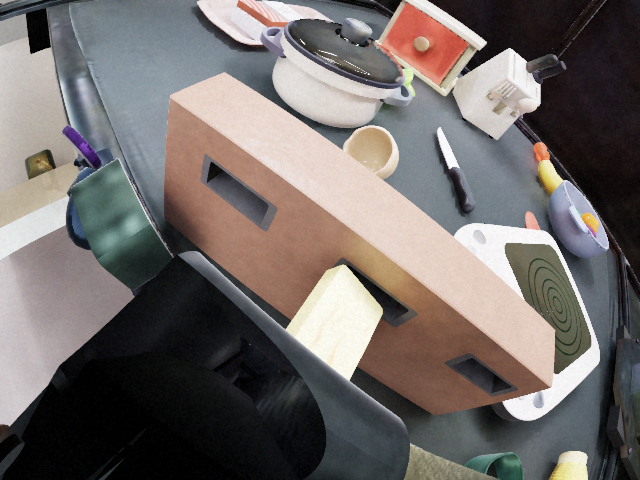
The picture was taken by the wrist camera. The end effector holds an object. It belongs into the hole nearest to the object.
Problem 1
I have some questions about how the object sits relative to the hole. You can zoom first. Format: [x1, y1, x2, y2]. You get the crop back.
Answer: [290, 200, 460, 370]
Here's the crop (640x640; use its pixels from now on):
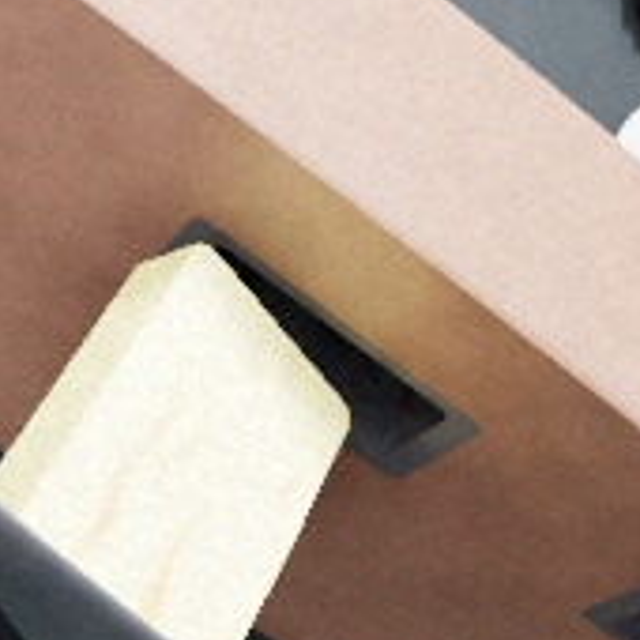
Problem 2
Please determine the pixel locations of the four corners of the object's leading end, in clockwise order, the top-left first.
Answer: (140, 257), (205, 233), (357, 413), (290, 427)
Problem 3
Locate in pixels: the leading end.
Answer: (250, 336)
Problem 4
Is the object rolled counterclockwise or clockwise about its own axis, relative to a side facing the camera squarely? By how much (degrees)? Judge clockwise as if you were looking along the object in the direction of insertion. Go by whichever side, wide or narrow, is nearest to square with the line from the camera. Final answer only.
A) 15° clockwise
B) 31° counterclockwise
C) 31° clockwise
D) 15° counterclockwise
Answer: C
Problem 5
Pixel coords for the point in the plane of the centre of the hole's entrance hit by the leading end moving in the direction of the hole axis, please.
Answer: (262, 316)
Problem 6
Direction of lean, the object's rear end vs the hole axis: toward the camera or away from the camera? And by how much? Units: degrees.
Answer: 0°
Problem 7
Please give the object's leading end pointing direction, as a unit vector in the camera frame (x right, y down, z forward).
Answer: [0.47, -0.61, 0.64]
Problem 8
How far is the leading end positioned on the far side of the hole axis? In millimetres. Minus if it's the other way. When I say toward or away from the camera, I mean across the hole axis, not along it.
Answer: -3
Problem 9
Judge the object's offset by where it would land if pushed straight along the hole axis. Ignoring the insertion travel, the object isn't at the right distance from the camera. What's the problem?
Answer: It's too close to the camera.
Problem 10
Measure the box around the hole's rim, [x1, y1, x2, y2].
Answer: [161, 242, 451, 460]
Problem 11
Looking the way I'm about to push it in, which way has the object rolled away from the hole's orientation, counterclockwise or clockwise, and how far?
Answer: Clockwise, 19°.
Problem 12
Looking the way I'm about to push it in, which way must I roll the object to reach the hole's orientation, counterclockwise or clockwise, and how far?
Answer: Counterclockwise, 19°.
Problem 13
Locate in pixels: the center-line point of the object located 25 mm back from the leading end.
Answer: (134, 536)
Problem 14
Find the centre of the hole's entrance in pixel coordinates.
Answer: (304, 358)
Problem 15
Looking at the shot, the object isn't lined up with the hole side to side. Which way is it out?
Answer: Left
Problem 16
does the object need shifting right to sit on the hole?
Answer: yes
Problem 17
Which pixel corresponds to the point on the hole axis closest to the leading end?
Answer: (293, 379)
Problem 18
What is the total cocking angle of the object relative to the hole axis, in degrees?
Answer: 0°
